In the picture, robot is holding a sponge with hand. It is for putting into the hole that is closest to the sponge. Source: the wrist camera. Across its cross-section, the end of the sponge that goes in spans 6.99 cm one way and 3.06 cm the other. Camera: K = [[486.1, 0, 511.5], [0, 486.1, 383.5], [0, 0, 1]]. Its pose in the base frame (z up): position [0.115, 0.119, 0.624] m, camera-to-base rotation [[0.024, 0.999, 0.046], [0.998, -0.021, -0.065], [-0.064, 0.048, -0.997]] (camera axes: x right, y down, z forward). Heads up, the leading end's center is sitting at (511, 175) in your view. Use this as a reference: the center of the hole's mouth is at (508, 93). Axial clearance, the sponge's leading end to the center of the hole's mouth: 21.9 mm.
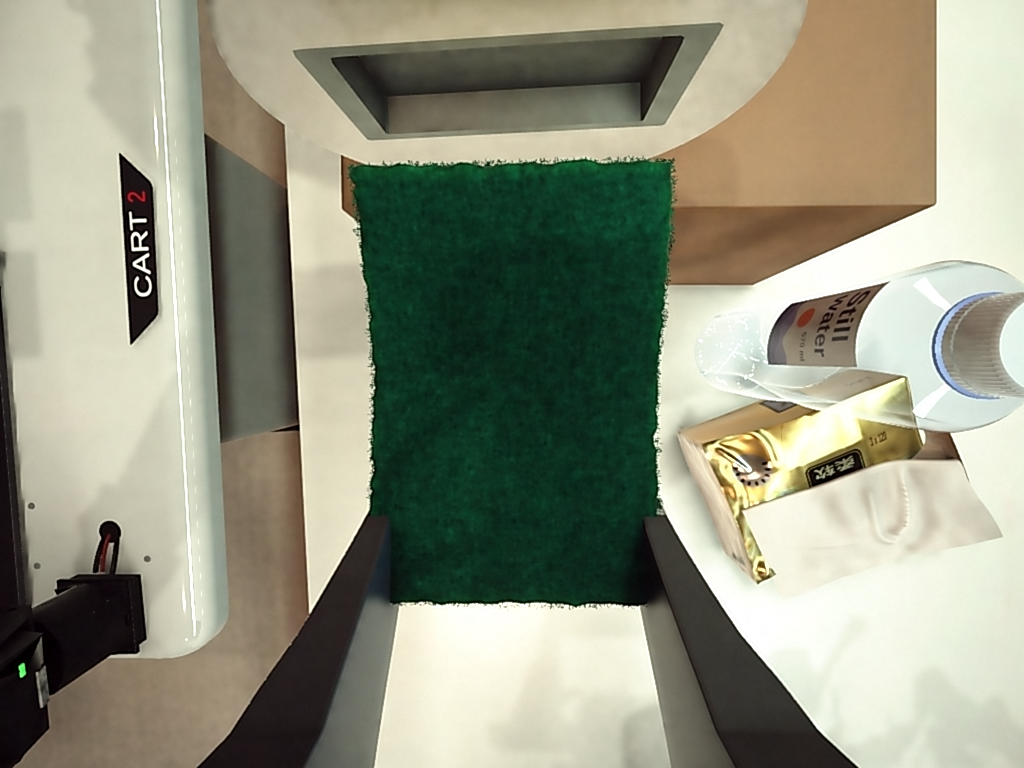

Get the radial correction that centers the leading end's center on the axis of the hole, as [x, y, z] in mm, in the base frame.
[0.0, -0.5, -5.3]
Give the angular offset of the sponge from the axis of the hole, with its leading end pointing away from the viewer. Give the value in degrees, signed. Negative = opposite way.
-6
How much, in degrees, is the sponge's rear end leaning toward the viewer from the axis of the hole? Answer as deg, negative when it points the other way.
-6
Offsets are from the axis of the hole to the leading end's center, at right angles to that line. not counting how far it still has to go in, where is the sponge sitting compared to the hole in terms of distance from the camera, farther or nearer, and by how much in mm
nearer, 5.4 mm
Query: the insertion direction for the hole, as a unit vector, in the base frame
[-1.00, 0.00, 0.00]
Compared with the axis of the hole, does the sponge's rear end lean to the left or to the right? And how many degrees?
Left, 1°
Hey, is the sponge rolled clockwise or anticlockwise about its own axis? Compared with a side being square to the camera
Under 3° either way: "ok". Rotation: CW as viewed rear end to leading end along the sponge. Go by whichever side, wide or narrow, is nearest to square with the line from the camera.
ok
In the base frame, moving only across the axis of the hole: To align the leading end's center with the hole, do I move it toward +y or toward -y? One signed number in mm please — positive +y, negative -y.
-0.5
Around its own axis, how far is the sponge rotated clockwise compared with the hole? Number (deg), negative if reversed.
1
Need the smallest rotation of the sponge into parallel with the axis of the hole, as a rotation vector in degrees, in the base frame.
[0, -5, 1]
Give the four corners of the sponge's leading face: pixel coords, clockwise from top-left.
(343, 158), (677, 151), (642, 189), (385, 193)
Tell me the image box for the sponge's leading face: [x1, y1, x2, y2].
[343, 151, 677, 193]
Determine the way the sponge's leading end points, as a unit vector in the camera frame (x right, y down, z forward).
[-0.01, -0.99, -0.14]
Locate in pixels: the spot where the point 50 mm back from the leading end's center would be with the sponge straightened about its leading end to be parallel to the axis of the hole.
(516, 386)
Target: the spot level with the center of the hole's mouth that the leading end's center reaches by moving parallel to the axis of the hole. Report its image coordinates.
(508, 80)
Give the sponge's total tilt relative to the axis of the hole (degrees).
6°
